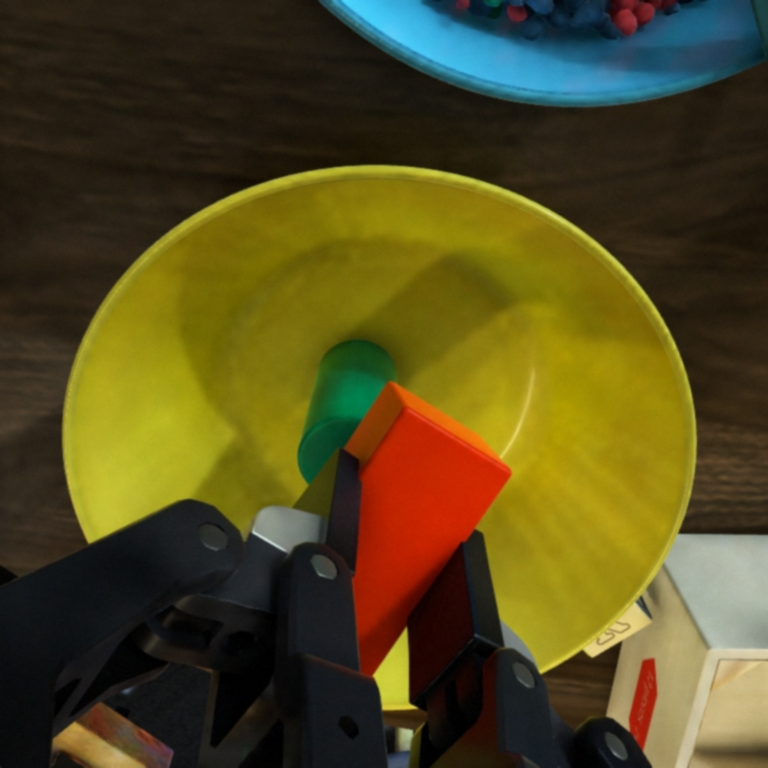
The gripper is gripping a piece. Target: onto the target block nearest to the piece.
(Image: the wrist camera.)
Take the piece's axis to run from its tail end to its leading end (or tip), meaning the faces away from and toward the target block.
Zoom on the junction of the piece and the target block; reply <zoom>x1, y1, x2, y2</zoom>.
<zoom>110, 320, 510, 720</zoom>
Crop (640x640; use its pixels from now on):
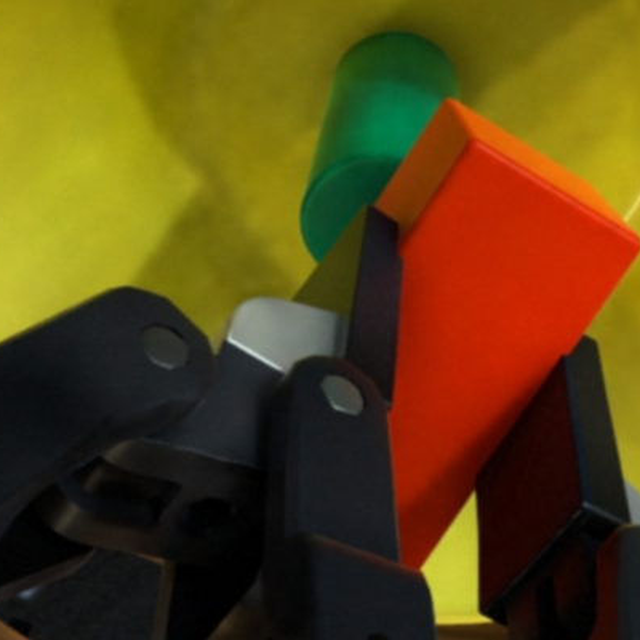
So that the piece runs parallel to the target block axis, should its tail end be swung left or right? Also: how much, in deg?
Left, 6.6°
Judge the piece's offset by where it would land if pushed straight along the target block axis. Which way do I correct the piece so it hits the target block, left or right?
left
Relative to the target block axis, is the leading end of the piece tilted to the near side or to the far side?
Far side
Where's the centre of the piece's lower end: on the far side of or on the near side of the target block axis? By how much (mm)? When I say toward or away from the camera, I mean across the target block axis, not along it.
Far side, 2.2 mm
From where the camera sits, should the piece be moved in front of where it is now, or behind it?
in front
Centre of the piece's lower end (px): (418, 292)
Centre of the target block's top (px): (380, 226)
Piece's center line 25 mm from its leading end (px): (437, 360)
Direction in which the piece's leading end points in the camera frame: [-0.12, -0.21, 0.97]
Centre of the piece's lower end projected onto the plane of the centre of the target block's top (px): (420, 240)
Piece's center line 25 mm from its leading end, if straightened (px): (413, 395)
